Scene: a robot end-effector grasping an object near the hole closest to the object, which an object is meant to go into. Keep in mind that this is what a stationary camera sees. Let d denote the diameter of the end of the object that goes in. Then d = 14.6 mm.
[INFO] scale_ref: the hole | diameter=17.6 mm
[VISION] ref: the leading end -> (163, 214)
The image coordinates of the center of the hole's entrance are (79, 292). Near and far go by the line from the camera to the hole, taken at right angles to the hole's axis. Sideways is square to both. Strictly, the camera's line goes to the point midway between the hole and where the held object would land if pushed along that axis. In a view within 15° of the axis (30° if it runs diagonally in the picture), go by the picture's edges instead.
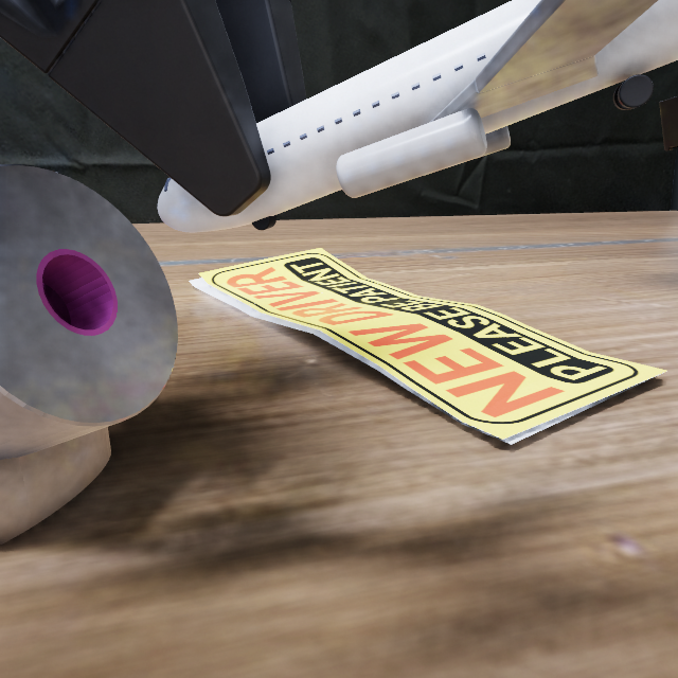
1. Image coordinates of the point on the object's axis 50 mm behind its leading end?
(393, 120)
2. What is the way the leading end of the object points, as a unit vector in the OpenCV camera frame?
[-0.88, 0.21, 0.43]
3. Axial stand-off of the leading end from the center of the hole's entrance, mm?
28.4 mm
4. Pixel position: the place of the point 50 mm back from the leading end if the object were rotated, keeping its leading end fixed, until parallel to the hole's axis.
(385, 91)
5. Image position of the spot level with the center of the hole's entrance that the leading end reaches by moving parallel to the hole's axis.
(70, 266)
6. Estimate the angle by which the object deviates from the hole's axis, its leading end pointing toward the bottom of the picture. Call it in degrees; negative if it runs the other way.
-5
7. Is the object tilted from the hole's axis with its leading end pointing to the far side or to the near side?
far side
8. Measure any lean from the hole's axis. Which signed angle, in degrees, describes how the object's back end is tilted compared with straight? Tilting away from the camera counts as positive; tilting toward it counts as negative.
-3°
